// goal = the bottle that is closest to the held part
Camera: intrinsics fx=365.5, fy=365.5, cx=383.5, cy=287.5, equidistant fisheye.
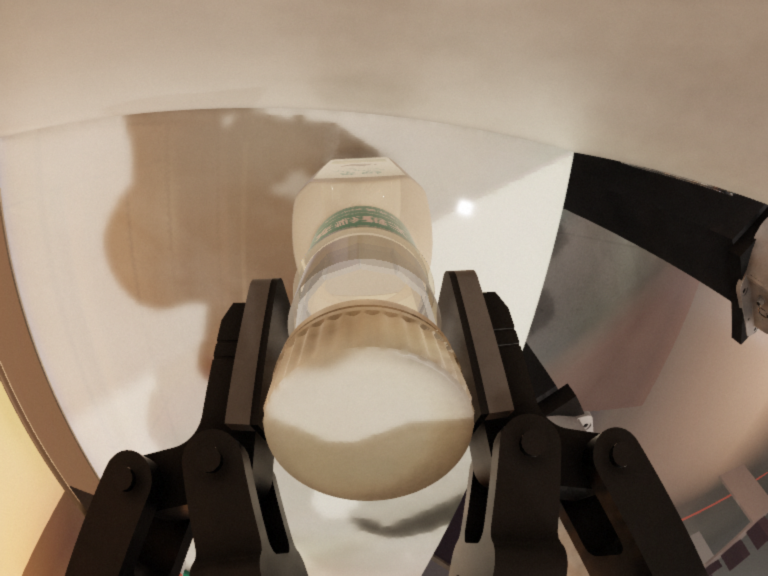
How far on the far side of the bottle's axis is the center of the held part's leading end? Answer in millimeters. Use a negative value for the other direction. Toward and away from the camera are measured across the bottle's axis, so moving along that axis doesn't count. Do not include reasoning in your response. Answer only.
5.9

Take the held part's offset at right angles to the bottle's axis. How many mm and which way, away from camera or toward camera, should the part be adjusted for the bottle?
5.9 mm toward the camera.

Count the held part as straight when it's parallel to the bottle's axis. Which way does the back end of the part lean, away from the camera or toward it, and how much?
Toward the camera, 5.2 degrees.

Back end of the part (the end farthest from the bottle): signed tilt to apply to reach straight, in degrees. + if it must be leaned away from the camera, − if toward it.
5.2°

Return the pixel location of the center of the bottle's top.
(365, 330)

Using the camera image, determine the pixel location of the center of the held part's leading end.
(367, 382)

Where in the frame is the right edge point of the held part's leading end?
(457, 378)

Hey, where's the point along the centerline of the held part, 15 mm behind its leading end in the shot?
(369, 425)

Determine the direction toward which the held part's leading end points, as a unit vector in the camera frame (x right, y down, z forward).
[-0.06, -0.33, 0.94]

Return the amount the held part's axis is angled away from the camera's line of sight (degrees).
34.0 degrees

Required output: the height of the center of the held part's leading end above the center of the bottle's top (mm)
13.4 mm

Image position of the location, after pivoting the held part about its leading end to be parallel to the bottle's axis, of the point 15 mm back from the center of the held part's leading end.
(370, 430)

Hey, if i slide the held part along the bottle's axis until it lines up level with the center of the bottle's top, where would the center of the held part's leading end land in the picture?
(366, 350)
